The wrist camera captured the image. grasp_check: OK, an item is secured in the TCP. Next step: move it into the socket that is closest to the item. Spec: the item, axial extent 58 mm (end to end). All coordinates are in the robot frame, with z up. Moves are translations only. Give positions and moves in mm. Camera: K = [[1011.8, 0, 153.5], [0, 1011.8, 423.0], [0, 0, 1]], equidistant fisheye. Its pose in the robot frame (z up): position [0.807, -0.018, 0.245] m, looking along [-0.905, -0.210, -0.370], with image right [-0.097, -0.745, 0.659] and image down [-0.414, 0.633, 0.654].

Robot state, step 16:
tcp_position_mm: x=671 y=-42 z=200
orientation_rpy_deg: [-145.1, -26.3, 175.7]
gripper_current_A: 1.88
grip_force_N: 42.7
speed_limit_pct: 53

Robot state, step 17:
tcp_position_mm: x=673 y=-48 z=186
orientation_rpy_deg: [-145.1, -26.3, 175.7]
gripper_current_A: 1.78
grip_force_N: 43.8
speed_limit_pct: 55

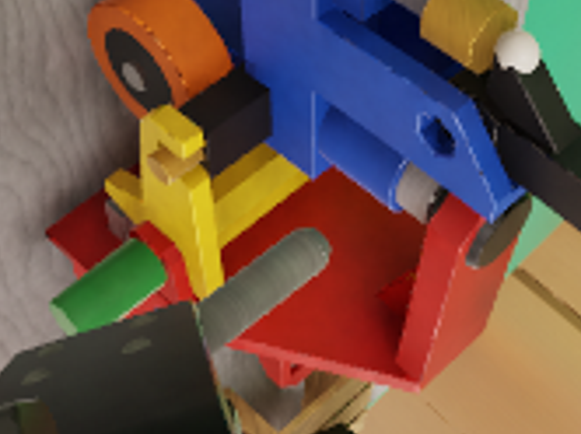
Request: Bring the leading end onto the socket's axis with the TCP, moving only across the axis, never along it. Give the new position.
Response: x=667 y=-48 z=181

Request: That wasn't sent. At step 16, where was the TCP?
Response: x=671 y=-42 z=200
